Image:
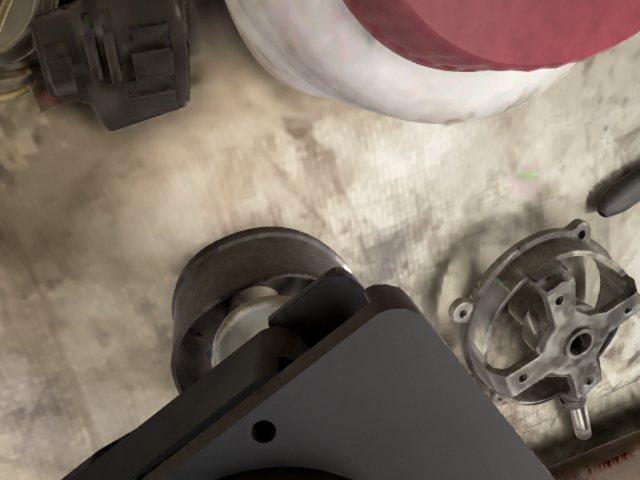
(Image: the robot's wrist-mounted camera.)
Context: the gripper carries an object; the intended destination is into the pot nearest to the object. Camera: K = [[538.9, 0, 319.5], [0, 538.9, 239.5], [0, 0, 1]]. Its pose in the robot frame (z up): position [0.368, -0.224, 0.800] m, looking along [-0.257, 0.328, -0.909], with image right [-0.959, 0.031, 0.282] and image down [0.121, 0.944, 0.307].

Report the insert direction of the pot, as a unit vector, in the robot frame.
[0.00, 0.00, -1.00]

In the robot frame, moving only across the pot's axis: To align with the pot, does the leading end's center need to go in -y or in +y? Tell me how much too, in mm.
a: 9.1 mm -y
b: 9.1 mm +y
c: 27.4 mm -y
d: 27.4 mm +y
b

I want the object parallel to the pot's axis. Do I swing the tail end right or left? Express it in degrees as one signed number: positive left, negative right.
-9

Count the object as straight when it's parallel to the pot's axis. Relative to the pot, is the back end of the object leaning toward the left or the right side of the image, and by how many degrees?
Toward the left side, 9 degrees

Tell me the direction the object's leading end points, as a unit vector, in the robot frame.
[-0.16, 0.01, -0.99]

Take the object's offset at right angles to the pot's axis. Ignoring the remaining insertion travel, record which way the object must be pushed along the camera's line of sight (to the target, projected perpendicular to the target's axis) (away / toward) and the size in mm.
Away, 9.0 mm

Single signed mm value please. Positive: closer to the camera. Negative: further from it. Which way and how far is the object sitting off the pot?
9.0

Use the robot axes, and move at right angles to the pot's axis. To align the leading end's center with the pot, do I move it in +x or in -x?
-x

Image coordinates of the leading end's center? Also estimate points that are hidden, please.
(274, 351)

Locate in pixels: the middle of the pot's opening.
(275, 366)

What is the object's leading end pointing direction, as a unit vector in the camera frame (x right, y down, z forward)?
[-0.13, -0.32, 0.94]

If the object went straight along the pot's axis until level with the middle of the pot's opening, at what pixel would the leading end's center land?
(272, 345)

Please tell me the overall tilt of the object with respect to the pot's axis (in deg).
9°
